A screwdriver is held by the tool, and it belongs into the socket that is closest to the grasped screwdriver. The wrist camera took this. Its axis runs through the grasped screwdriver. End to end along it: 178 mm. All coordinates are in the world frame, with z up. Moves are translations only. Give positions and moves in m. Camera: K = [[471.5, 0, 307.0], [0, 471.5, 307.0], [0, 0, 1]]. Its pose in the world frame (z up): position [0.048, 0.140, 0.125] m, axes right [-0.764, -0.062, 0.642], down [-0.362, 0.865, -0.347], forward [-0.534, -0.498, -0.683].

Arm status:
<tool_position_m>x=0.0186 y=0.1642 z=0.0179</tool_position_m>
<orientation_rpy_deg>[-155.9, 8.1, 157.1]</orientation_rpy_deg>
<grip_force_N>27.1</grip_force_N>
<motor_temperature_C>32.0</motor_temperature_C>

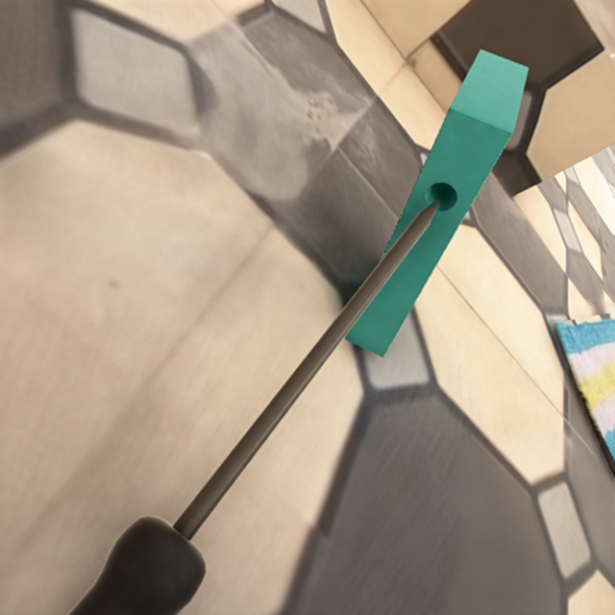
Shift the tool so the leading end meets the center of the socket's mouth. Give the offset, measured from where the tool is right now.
x=-0.0021 y=-0.0030 z=-0.0001
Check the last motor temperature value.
32.0 C
